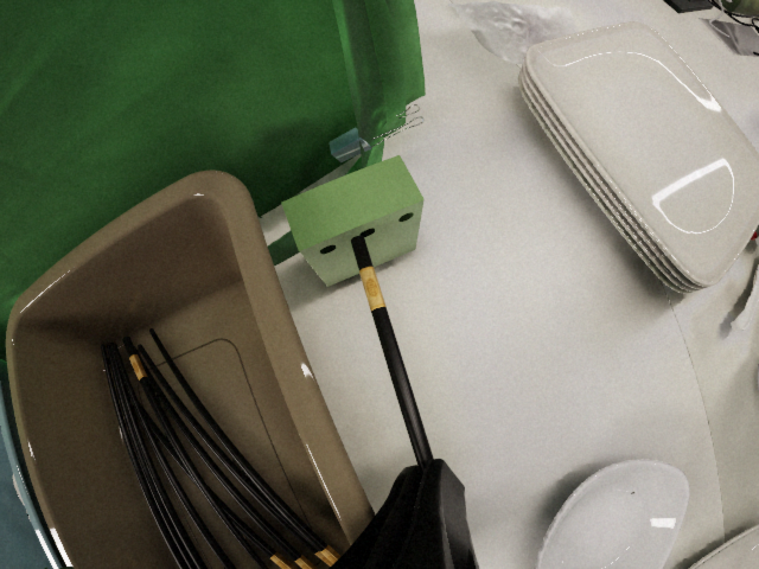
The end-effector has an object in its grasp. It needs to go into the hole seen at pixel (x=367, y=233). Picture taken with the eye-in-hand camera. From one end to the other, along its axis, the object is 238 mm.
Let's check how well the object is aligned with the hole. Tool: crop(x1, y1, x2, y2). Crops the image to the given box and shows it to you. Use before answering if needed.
crop(290, 180, 410, 300)
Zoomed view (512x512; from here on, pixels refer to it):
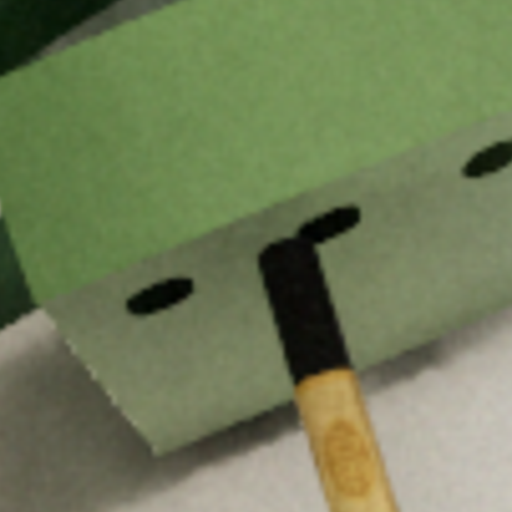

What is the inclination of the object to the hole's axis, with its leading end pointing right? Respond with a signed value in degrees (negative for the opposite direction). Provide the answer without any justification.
5.9

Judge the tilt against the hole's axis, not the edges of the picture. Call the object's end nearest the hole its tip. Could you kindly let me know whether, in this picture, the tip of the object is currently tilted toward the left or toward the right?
The tip is tilted toward the right.

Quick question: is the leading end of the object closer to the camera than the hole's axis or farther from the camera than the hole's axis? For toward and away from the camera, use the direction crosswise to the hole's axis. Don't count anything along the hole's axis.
Closer

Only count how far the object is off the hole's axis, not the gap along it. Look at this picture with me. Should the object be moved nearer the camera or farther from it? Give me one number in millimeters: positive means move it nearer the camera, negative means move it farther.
-9.0 mm

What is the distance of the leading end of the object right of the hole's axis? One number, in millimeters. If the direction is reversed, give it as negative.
-5.6

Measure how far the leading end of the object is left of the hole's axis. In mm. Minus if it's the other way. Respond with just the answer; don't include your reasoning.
5.6

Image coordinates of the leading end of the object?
(285, 250)

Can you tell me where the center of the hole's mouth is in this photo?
(328, 226)

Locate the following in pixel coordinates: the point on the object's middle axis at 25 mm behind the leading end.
(345, 450)

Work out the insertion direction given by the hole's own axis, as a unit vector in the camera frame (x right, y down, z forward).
[-0.39, -0.89, 0.23]

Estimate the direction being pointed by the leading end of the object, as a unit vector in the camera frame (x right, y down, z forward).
[-0.28, -0.89, 0.36]

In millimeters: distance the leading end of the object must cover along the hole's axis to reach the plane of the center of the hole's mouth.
4.1 mm

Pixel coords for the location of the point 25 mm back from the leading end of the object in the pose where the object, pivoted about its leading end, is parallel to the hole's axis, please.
(373, 450)

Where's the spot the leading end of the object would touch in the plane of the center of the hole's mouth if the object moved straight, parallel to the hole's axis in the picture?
(271, 219)

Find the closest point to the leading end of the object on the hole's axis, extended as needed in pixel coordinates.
(341, 255)
